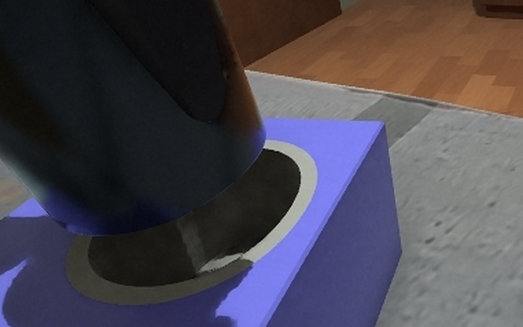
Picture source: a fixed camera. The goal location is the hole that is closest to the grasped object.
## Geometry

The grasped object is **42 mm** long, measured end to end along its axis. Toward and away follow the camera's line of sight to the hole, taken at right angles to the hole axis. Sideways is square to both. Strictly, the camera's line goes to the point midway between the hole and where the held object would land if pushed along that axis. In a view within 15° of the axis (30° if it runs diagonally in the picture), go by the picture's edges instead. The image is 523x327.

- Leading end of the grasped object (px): (168, 163)
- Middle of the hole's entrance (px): (202, 204)
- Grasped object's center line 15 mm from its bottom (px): (115, 71)
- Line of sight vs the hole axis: 60.3°
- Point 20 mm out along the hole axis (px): (143, 96)
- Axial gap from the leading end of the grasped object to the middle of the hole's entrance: 9 mm
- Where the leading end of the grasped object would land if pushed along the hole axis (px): (192, 205)
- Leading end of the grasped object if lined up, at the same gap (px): (179, 162)
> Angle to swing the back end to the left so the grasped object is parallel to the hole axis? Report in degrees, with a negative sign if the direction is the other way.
-0.7
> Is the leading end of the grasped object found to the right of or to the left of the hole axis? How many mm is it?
Left, 2 mm
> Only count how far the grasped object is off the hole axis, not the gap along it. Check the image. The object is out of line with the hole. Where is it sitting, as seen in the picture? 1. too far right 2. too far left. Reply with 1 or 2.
2
